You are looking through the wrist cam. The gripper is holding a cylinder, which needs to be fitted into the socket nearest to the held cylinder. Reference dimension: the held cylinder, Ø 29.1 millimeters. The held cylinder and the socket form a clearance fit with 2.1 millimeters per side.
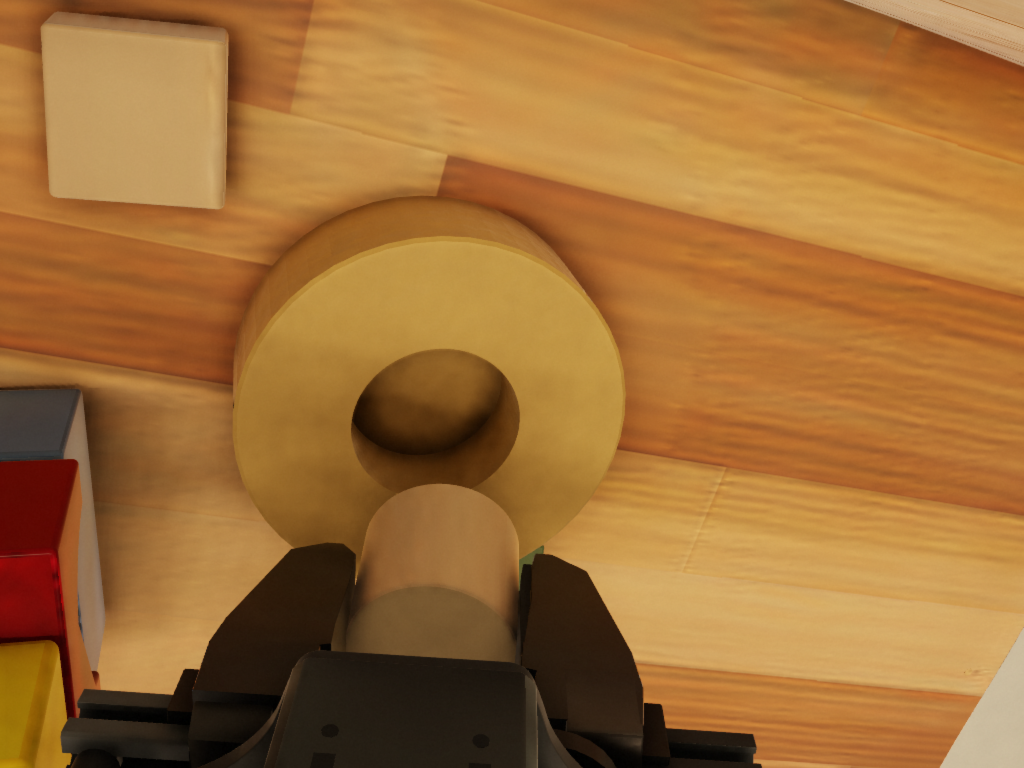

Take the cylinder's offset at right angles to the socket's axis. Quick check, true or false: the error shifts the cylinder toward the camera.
False

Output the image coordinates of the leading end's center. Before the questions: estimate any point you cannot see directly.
(442, 545)

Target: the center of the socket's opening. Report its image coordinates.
(436, 426)

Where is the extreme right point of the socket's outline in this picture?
(518, 401)

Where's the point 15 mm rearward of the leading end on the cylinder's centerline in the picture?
(436, 597)

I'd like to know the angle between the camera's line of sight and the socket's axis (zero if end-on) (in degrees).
30

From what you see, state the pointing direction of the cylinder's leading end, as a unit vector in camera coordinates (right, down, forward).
[0.01, -0.49, 0.87]

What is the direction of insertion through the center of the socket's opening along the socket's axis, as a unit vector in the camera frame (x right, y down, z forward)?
[-0.22, -0.44, 0.87]

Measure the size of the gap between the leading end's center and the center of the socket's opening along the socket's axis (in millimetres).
16.2

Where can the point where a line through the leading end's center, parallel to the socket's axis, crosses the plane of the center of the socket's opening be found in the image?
(429, 499)
